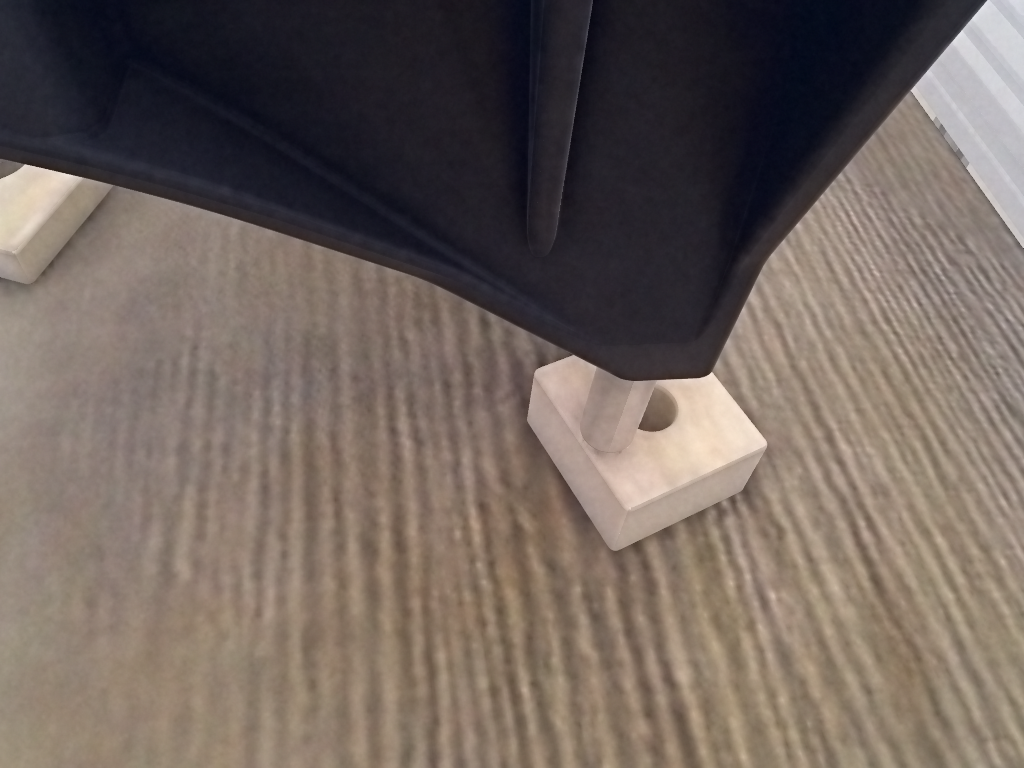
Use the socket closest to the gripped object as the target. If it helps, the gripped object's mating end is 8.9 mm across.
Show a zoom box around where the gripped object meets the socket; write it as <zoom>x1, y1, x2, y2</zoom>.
<zoom>460, 320, 700, 560</zoom>
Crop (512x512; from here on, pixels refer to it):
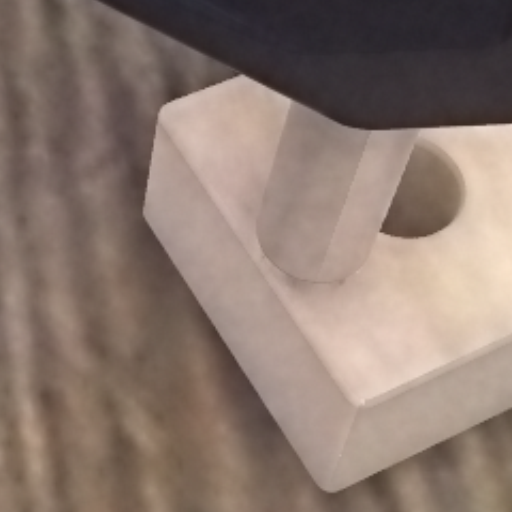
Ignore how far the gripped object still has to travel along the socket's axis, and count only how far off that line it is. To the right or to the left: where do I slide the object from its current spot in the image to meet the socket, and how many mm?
To the right, 5.2 mm
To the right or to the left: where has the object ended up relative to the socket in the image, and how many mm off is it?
To the left, 5.2 mm
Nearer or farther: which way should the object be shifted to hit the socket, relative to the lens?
Farther
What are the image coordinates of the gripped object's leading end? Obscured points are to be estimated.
[313, 235]
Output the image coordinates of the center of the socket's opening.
[402, 182]
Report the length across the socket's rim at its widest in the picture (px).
126
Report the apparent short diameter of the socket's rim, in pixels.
98
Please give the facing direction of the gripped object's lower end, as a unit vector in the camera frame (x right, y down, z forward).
[-0.09, 0.57, 0.82]
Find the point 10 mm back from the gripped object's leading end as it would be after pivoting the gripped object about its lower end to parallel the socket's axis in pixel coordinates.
[336, 156]
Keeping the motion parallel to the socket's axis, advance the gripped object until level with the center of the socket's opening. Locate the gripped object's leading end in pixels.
[306, 259]
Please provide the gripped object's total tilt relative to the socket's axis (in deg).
1.9
